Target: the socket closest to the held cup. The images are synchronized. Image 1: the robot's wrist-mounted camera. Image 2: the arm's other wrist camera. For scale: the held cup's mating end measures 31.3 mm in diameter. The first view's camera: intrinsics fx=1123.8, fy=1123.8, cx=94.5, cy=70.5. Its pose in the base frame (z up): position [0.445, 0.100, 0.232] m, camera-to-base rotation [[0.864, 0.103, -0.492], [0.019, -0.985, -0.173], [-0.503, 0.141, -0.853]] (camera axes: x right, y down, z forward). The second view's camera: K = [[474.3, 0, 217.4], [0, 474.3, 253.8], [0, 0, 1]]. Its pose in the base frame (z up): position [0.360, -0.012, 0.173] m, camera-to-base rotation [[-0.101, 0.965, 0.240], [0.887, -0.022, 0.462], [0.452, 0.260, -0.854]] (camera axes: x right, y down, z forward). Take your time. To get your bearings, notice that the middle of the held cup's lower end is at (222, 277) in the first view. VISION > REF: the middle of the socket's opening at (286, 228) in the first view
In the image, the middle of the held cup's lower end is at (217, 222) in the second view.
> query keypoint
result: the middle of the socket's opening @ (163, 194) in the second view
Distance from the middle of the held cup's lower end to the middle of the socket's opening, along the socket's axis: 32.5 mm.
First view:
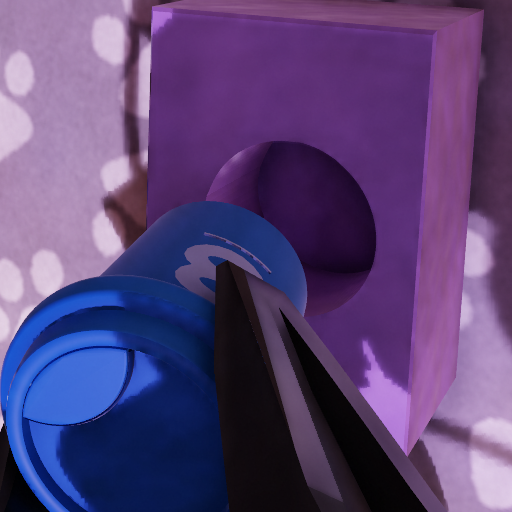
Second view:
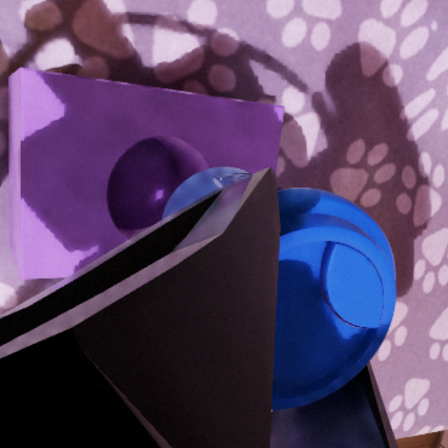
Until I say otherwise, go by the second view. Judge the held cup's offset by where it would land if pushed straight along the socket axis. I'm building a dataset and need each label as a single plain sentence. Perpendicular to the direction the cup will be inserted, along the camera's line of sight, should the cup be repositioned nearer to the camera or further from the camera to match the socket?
It should be repositioned nearer to the camera.
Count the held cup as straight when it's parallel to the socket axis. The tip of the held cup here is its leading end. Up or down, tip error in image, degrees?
Up 11°
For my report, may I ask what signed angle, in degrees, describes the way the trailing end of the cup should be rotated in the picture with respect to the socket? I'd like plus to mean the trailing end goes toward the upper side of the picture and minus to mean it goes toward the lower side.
+11°
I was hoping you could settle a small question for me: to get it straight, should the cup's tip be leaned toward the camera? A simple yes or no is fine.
Yes
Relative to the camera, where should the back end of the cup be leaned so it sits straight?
Away from the camera
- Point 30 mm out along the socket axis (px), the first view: (218, 278)
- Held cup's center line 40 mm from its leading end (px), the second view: (291, 310)
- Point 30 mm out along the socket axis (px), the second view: (208, 213)
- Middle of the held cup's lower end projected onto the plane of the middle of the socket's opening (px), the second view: (167, 200)
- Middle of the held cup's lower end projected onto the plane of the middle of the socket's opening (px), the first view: (295, 223)
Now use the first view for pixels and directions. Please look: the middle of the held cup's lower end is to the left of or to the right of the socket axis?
Right
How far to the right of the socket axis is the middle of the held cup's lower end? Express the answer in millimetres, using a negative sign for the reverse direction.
1.6
